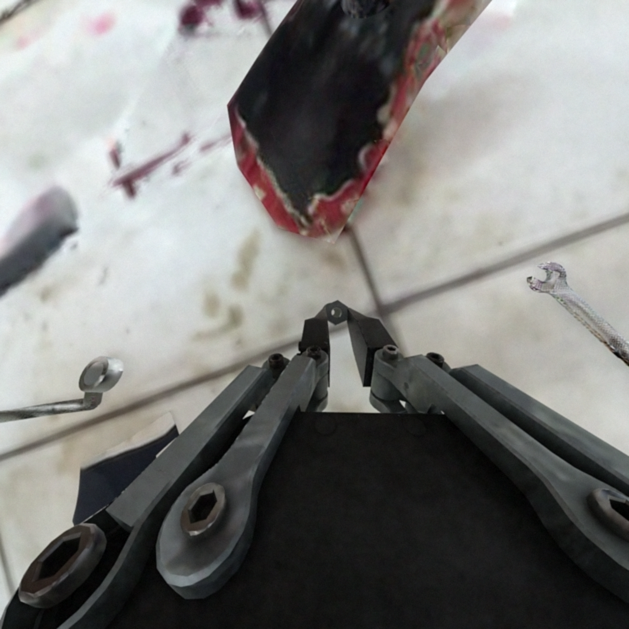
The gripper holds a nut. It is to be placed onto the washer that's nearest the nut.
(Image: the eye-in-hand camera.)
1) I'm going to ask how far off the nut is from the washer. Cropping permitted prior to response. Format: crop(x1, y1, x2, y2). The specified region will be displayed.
crop(290, 260, 390, 360)
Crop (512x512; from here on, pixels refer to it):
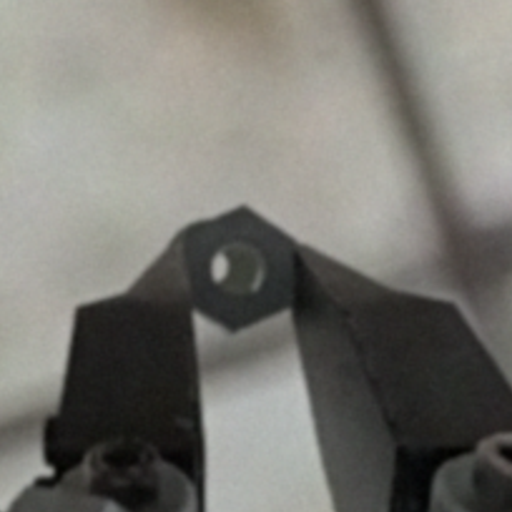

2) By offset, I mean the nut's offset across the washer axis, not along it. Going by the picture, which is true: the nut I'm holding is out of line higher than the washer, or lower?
lower

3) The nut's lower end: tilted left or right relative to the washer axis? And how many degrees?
left, 4 deg

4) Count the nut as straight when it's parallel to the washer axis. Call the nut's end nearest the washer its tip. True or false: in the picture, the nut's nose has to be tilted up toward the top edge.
True

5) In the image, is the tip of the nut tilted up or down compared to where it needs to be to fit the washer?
down
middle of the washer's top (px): [210, 266]
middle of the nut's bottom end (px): [234, 274]
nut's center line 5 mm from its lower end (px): [237, 270]
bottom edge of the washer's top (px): [210, 314]
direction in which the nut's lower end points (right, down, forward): [0.03, 0.12, 0.99]
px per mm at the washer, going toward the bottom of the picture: 6.0

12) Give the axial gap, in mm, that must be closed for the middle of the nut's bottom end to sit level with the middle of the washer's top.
Can't tell exactly from nearly end-on: roughly 18 to 35 mm. A look from the side would help.
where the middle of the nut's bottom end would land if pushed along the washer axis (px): [232, 278]
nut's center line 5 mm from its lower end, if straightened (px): [234, 273]
